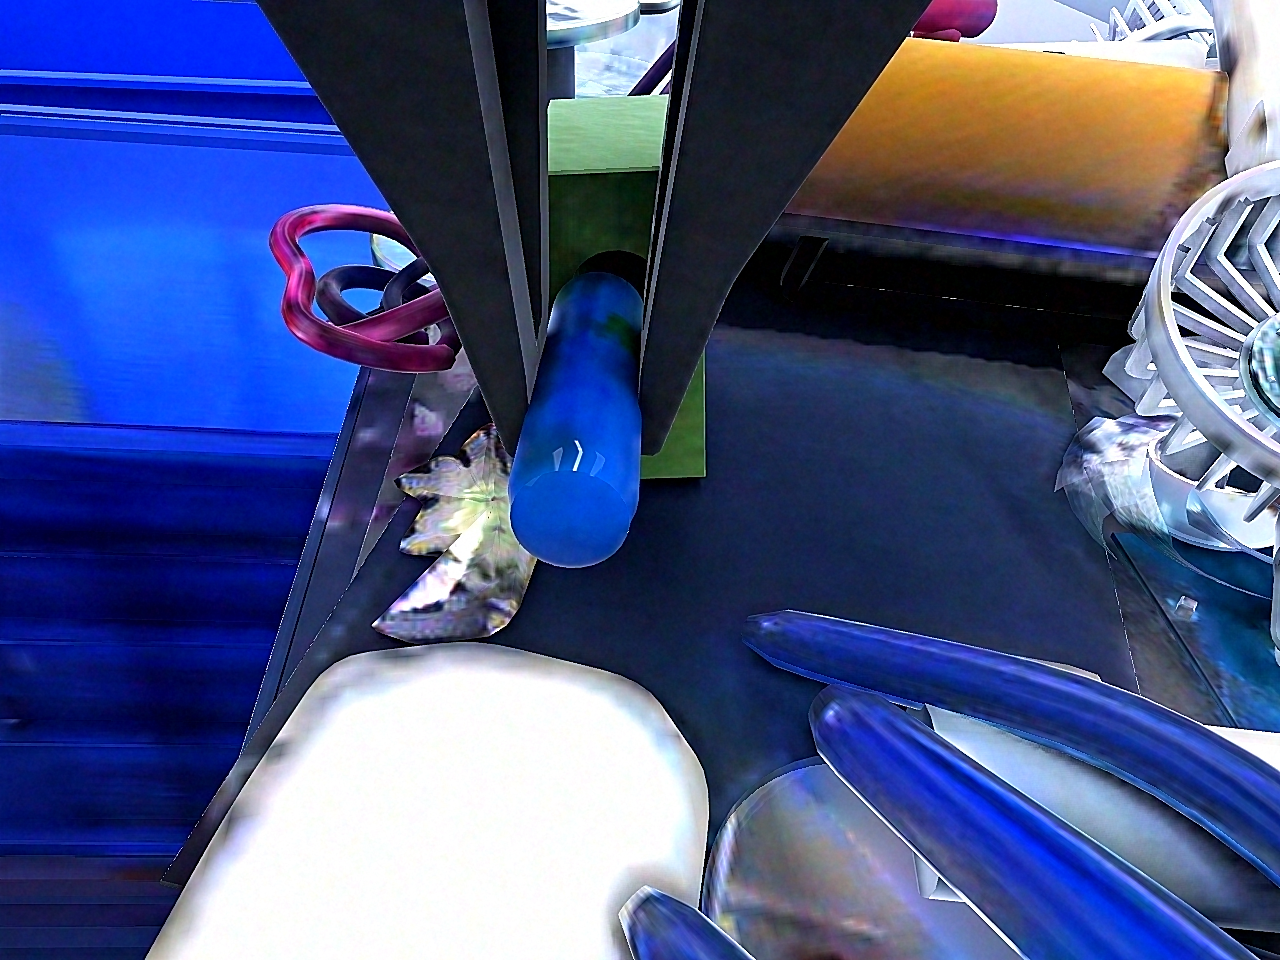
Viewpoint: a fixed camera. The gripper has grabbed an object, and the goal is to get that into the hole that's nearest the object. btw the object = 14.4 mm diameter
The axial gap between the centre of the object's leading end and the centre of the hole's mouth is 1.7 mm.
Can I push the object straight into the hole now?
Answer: No. Swing the object's tail end 4° away from the viewer, pivoting on its leading end. Shift the object 2.5 mm to the right and 2.0 mm toward the viewer. Then guide it straight in.

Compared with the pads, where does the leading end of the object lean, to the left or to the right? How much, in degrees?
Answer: 0°
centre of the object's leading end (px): (599, 311)
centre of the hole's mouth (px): (617, 295)
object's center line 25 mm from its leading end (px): (589, 384)
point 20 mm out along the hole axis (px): (612, 359)
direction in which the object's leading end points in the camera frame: [0.02, -0.54, 0.84]
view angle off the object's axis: 23°
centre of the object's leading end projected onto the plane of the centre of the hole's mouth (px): (600, 306)
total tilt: 4°
